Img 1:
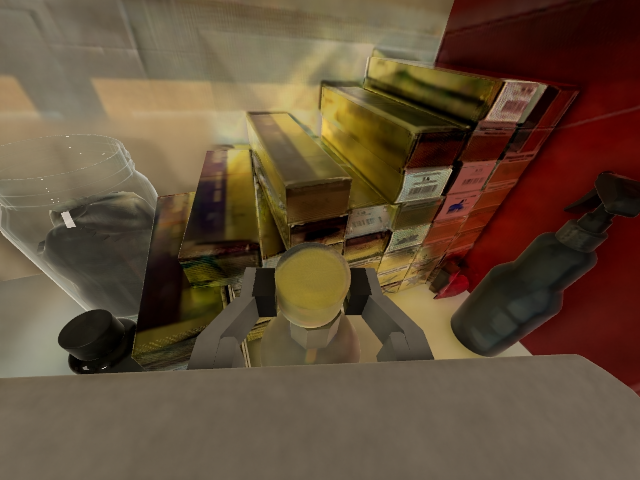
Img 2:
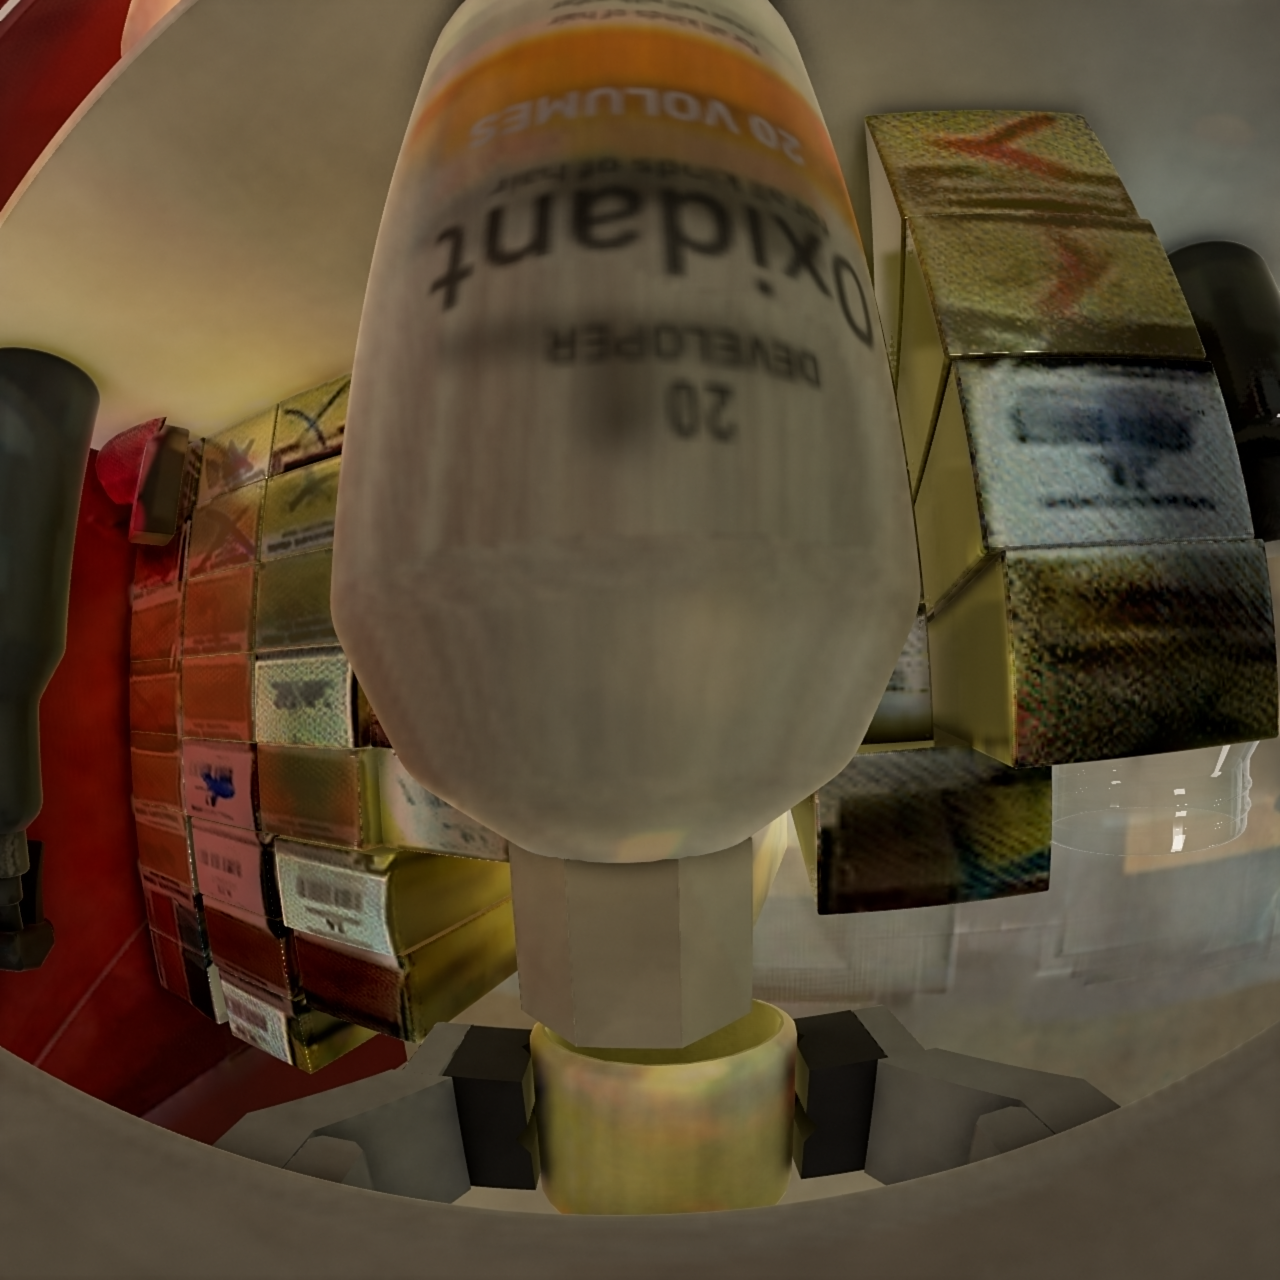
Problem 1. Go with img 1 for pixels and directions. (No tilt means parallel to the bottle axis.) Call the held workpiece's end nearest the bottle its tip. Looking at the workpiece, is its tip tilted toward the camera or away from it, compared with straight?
away

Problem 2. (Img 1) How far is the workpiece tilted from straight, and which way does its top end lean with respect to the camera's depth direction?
10 degrees, top end toward the camera

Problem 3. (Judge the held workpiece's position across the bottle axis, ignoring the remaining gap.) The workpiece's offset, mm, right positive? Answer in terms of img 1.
-3 mm

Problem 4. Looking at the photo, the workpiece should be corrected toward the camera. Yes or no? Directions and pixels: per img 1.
Yes

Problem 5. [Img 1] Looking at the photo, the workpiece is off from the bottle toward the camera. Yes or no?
No

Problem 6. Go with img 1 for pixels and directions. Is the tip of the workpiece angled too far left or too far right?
Too far left
